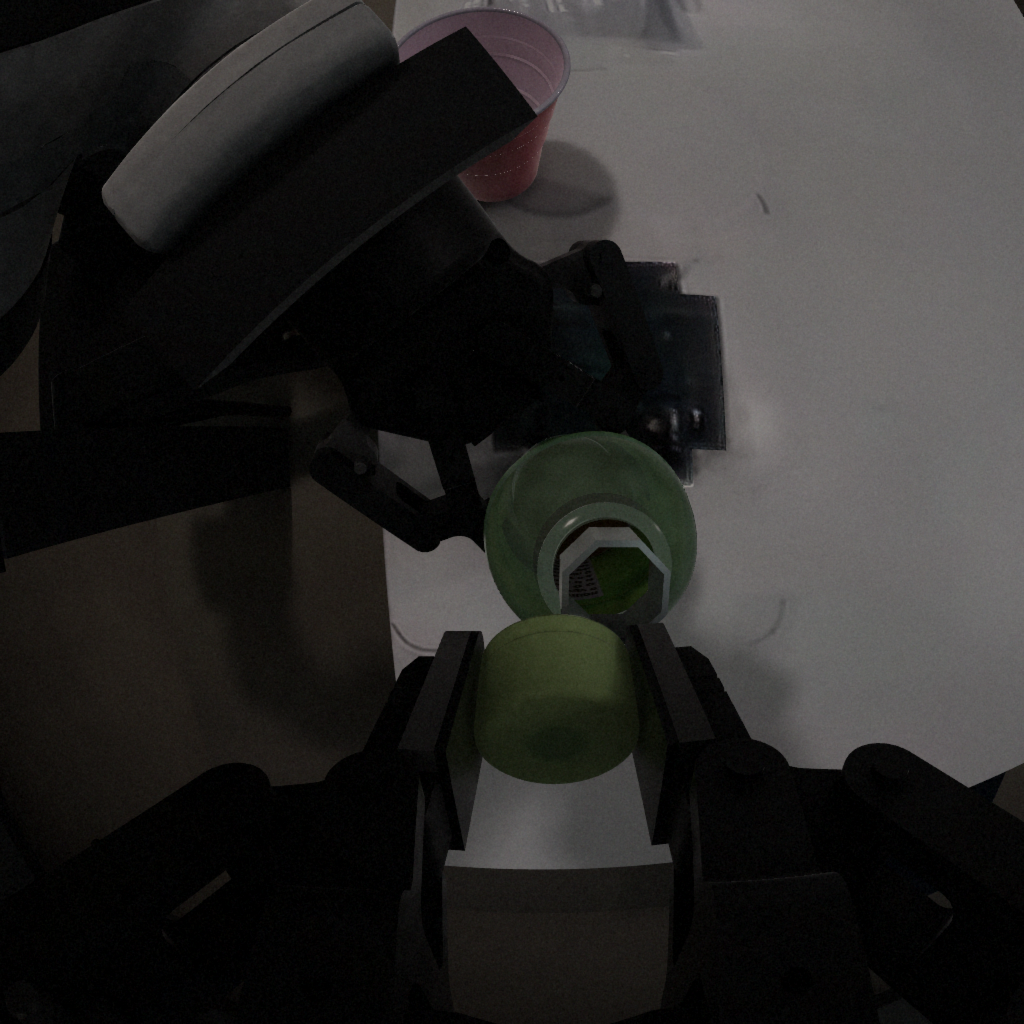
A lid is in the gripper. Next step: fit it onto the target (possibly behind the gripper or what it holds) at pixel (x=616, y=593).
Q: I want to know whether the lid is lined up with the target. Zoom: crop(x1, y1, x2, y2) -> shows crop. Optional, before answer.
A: crop(390, 470, 730, 810)
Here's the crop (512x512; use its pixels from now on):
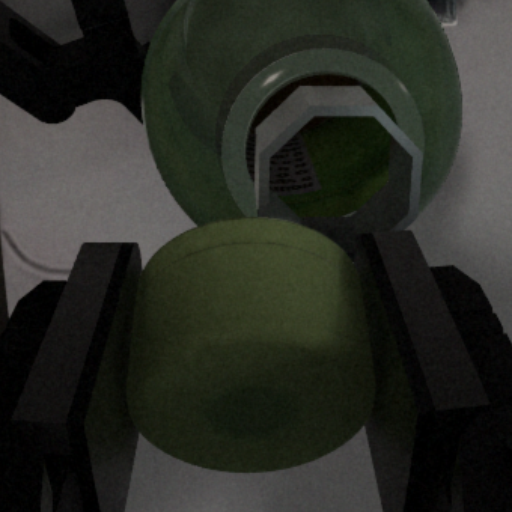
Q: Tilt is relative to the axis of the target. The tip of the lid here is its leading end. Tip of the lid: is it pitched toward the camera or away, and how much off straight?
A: Toward, 19°
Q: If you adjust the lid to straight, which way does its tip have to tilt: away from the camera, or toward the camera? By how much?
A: Away from the camera, 19 degrees
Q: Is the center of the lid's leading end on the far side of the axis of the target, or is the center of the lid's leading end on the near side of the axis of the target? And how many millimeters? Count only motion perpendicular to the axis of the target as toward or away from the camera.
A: Far side, 10.1 mm
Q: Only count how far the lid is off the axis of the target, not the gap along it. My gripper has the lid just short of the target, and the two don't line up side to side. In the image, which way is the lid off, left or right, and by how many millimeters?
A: Left, 15.0 mm
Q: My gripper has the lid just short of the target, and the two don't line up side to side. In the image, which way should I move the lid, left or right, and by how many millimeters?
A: Right, 15.0 mm
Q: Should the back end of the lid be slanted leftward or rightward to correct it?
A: It should be slanted rightward.
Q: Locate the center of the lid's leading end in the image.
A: x=248, y=302
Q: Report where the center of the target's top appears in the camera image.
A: x=340, y=186
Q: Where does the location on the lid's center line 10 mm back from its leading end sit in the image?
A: x=250, y=361
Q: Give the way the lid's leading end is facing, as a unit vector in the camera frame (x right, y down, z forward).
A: [0.05, -0.47, 0.88]
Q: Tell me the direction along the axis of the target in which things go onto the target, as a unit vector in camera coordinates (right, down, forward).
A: [0.06, -0.15, 0.99]
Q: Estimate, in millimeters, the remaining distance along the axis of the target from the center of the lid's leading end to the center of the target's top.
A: 8.1 mm
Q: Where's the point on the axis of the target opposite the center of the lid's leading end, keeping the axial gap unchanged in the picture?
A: x=349, y=206
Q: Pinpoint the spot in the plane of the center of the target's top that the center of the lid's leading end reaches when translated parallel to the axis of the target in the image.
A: x=247, y=277
